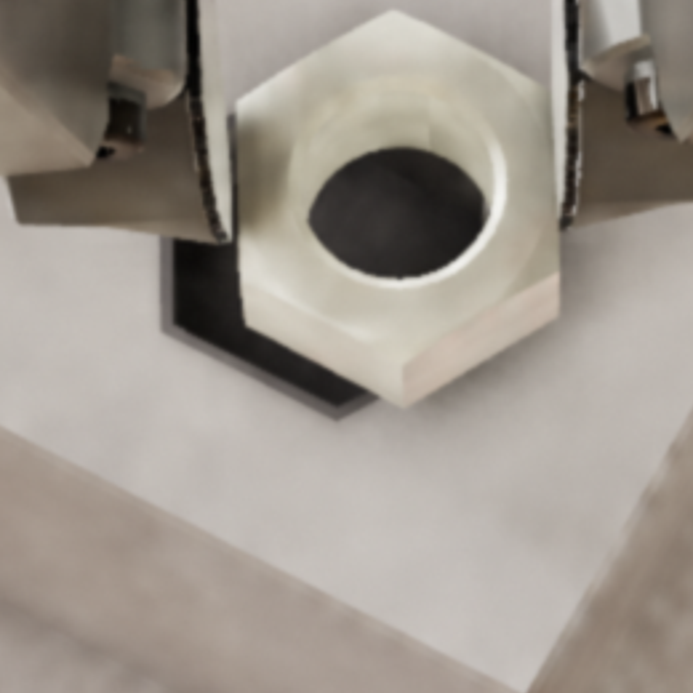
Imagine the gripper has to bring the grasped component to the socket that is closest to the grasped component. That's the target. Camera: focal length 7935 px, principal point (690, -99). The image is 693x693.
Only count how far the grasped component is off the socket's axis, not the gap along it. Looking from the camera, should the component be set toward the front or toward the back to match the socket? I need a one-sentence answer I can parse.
It should be set toward the back.
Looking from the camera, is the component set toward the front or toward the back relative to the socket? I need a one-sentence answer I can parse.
It is set toward the front.
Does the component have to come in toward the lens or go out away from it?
out
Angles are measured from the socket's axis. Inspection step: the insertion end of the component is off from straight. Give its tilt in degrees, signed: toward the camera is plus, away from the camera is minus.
-13°
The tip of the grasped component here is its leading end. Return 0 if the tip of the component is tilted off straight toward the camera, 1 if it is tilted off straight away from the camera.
1
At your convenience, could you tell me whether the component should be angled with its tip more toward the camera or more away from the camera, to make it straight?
Toward
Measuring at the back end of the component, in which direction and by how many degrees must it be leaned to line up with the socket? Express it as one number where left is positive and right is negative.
-2°
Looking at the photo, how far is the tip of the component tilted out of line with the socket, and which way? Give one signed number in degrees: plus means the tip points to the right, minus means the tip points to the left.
2°
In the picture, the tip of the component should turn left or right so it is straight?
left
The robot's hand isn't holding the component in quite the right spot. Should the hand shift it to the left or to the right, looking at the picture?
It should shift it to the left.
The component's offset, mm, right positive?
4.2 mm
